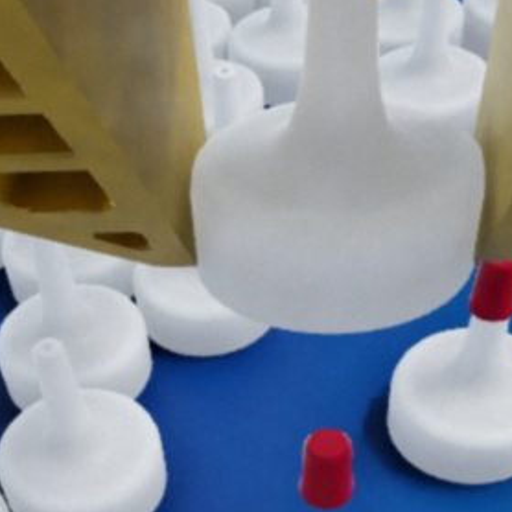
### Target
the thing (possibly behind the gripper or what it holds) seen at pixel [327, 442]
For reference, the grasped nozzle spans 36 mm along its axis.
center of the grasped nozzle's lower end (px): (332, 254)
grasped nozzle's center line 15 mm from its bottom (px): (338, 121)
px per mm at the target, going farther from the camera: 5.1
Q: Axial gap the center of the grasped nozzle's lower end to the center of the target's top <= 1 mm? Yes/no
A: no
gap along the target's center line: 0.0340 m
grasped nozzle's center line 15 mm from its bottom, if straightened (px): (336, 131)
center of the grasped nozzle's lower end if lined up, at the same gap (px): (334, 245)
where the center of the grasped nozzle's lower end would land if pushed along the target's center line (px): (326, 450)
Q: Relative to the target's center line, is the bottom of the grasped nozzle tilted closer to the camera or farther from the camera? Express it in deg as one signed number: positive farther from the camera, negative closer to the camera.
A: -8
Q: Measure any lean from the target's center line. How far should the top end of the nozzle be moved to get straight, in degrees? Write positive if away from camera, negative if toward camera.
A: -8°
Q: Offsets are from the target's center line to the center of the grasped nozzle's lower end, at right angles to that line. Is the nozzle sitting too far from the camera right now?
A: No
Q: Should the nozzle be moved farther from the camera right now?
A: Yes
